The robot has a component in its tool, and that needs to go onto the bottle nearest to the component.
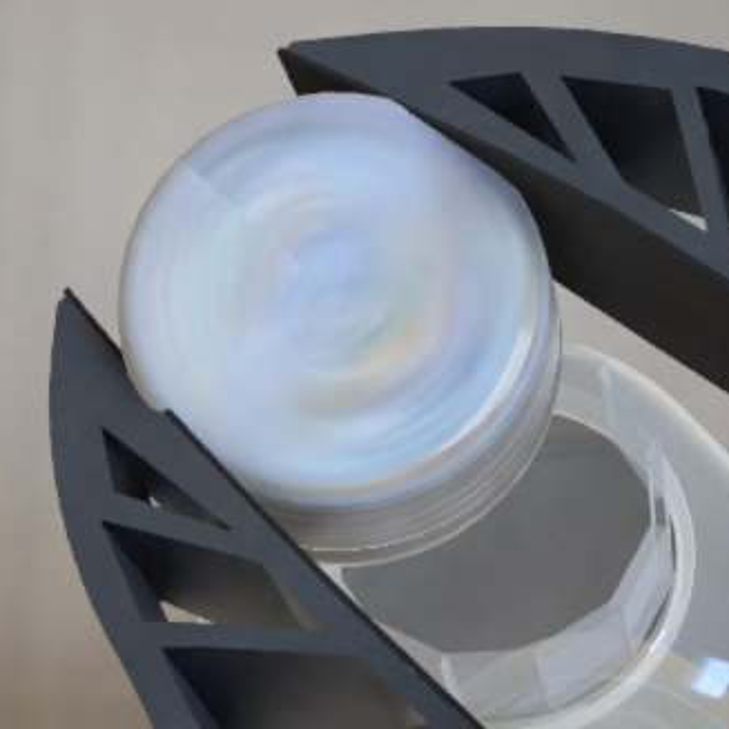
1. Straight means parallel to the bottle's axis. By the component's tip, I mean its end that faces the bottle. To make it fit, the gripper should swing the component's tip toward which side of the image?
Right

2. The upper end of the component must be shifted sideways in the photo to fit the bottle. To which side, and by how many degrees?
Left, 3°

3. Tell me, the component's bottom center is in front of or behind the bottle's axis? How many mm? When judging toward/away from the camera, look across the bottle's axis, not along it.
Behind, 13.3 mm

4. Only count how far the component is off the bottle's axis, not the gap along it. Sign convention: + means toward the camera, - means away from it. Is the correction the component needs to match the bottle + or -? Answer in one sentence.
The correction is +.

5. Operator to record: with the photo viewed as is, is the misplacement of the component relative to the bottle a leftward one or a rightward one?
Leftward

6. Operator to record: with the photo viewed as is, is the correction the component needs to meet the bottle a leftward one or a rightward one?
Rightward

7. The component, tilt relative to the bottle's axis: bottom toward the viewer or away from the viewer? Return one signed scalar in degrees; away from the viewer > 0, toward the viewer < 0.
6

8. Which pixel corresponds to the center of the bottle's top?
x=482, y=493

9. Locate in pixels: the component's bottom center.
x=343, y=356

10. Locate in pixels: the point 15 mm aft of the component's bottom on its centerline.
x=334, y=308

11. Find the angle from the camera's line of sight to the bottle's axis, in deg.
20°

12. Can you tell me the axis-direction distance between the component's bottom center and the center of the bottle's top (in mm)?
10.7 mm

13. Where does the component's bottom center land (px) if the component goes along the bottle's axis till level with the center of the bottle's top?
x=357, y=396
